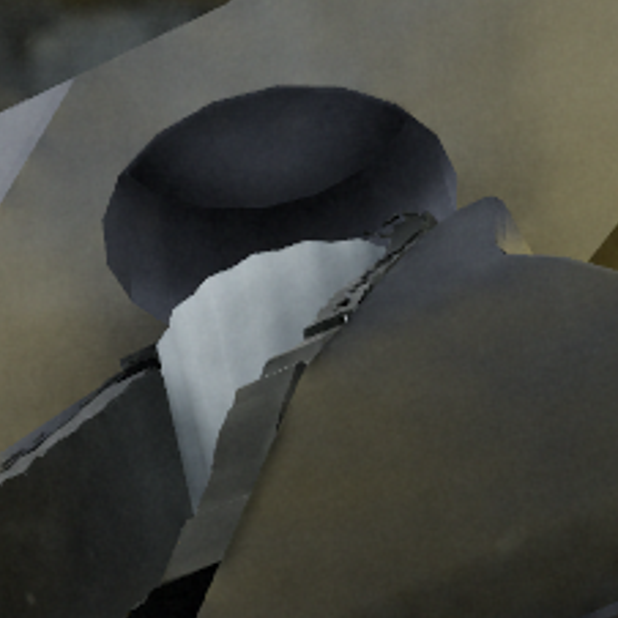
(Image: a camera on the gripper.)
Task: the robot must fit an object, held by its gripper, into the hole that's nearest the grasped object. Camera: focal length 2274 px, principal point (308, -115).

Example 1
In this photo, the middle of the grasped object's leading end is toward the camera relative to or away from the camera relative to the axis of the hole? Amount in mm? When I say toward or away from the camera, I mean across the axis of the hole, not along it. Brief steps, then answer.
Leading end at (306, 331), hole at (282, 220)
Gap along the axis ≈ 4.5 mm
Pushed straight in, it lands at (295, 274)
Its miss has a component of 55.4 px away from the camera
Scale that way ≈ 11.97 px/mm
Offset = 55.4 / 11.97 = 4.6 mm
Answer: 4.6 mm away
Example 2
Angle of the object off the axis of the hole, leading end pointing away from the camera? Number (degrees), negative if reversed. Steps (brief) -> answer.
If it were straight, the object would be seen about 49° from end-on
It's seen about 54° from end-on
Its rear end leans 54 - 49 = 5° away from the camera, so its leading end points toward the camera
Answer: -5
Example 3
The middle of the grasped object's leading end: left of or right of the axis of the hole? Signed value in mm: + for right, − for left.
0.1
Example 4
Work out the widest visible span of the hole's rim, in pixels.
356
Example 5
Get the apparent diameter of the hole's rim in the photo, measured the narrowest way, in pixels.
253
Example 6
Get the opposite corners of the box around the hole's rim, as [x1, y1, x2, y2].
[104, 85, 457, 343]
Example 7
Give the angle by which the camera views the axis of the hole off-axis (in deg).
46
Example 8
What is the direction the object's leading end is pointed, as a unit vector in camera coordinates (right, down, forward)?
[-0.17, -0.66, 0.73]
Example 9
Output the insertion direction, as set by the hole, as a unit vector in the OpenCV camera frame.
[-0.15, -0.59, 0.79]
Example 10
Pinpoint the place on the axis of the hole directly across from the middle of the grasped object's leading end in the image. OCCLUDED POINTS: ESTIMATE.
(293, 277)
